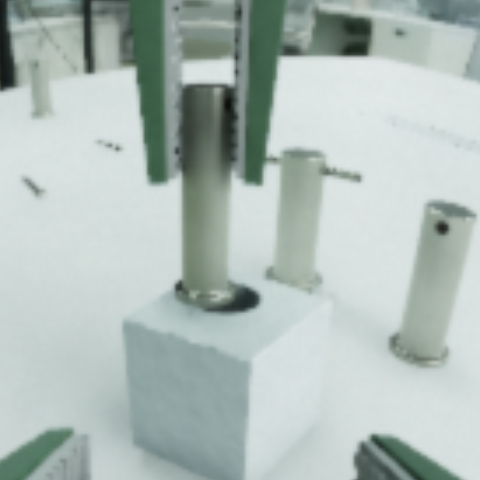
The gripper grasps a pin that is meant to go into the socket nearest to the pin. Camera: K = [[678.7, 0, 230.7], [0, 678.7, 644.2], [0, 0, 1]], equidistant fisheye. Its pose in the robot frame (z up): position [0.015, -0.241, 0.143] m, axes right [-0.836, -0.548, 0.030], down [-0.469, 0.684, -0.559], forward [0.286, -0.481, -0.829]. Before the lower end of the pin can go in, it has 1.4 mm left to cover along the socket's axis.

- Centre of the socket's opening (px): (225, 297)
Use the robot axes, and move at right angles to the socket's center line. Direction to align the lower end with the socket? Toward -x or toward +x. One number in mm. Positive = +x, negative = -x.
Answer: -4
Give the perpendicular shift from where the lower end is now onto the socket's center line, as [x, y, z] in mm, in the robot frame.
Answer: [-3.8, -4.9, 0.0]
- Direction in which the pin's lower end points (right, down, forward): [-0.02, 0.61, 0.80]
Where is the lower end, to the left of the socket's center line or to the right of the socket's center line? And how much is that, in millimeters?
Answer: 6 mm left
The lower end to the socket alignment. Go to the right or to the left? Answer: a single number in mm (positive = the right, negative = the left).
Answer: 6
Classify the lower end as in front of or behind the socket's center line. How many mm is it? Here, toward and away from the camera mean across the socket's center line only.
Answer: Can't tell exactly from this view: probably between 11 mm in front and 0 mm. A closer look or another angle would help.
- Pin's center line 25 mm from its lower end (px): (205, 218)
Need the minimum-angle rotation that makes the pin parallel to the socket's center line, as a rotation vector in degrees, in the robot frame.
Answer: [-3, -2, 0]
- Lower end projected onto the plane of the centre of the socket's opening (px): (205, 300)
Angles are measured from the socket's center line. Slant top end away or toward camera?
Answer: toward
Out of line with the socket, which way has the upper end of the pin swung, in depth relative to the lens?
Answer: Away from the lens
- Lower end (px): (205, 296)
